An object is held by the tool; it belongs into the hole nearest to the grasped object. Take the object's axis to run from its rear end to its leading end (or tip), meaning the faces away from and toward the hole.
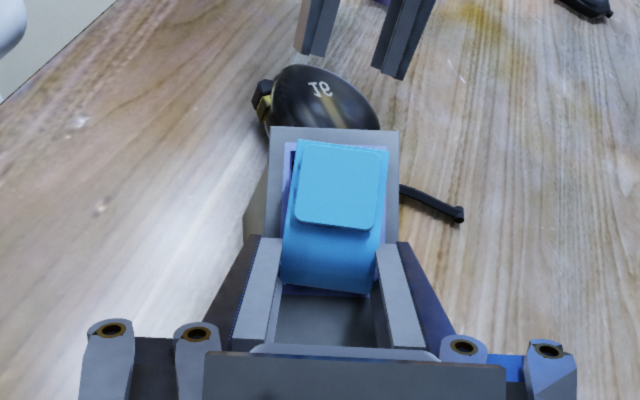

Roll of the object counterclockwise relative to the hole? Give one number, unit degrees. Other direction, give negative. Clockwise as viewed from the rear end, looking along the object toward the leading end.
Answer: -5
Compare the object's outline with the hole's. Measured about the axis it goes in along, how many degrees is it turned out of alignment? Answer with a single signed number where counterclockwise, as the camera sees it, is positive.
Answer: -5 degrees
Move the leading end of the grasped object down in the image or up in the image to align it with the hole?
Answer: up
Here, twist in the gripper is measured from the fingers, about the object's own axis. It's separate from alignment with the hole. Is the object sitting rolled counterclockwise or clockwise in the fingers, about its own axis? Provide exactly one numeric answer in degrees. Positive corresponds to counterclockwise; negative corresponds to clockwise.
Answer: -5
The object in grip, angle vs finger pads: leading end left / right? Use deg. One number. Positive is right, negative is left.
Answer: 0
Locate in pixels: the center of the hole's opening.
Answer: [333, 218]
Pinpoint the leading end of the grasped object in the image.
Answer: [332, 223]
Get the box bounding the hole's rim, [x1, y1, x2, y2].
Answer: [283, 150, 380, 288]
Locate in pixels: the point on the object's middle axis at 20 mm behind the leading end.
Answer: [334, 212]
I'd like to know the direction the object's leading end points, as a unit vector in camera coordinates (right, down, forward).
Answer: [-0.01, 0.22, 0.98]
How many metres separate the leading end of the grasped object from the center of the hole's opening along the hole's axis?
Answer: Hard to tell when looking along the axis: about 0.0000 to 0.0180 m. A side view would help.
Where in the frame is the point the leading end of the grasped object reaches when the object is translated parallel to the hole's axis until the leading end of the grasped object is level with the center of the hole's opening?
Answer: [332, 223]
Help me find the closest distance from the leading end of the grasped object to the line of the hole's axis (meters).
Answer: 0.0020 m
